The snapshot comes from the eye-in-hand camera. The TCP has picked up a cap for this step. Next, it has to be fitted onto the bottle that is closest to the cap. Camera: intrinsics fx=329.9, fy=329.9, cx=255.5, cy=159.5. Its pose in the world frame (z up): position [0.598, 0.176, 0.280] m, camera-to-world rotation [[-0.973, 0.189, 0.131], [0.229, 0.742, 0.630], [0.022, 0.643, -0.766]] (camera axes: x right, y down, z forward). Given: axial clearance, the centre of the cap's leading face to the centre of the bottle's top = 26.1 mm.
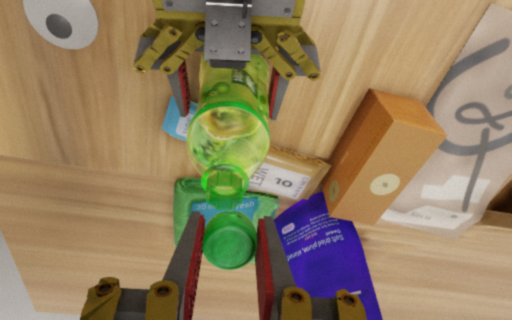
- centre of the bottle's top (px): [224, 197]
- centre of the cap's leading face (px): [230, 231]
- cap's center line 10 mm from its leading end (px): [229, 241]
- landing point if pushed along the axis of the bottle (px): [231, 198]
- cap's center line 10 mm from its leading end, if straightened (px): [229, 246]
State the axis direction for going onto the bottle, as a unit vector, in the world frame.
[0.00, 0.00, -1.00]
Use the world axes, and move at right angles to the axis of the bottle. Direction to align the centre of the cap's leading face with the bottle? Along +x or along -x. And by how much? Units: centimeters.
0.44 cm +x
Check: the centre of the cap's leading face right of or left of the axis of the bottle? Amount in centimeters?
0.48 cm right
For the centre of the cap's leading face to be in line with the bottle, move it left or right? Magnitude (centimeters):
0.48 cm left
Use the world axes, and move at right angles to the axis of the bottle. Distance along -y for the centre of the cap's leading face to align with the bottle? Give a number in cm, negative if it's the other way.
0.20
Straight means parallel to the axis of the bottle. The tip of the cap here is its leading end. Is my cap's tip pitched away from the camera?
Yes.
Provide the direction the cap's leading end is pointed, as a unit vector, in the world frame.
[0.12, 0.33, -0.94]
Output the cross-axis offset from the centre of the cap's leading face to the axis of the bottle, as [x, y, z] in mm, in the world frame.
[4.4, -2.0, 0.0]
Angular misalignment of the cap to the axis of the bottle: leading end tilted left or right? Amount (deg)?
0°
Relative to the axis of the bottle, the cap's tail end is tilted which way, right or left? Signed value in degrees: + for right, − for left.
0
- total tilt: 20°
